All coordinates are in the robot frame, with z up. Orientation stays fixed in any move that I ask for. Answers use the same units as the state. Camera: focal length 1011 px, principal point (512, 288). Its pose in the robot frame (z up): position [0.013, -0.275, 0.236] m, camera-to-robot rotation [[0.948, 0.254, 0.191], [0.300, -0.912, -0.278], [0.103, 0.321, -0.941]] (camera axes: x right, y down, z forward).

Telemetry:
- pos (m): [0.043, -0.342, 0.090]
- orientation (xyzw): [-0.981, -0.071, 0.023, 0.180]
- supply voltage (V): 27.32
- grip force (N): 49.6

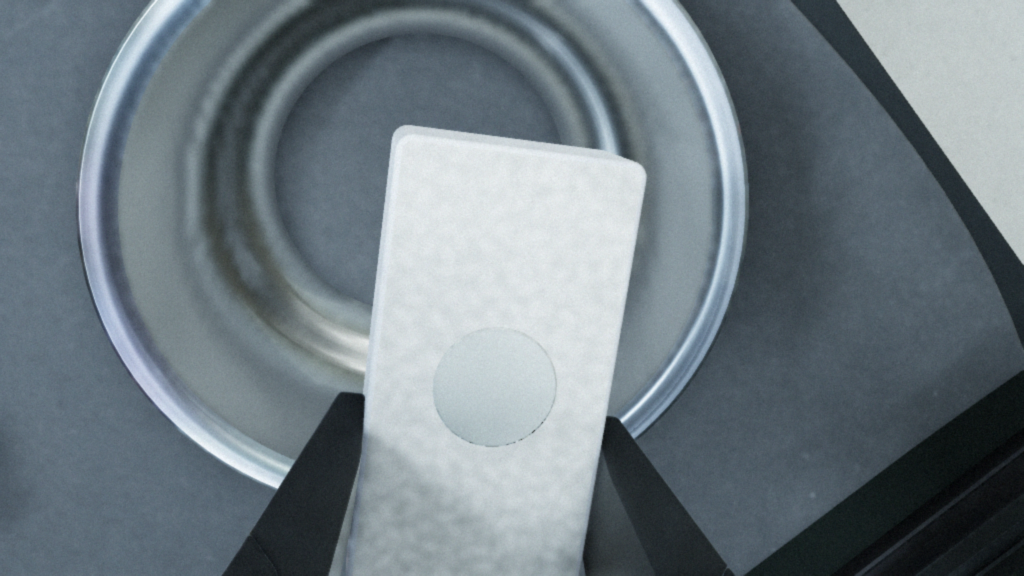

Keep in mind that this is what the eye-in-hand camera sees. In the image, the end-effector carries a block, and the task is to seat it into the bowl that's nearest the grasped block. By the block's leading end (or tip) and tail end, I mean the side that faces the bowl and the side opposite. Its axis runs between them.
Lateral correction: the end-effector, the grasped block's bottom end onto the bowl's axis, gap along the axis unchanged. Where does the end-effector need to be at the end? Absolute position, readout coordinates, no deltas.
[0.033, -0.335, 0.090]
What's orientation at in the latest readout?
[-0.981, -0.071, 0.023, 0.180]
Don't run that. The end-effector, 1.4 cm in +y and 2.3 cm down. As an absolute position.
[0.043, -0.328, 0.067]
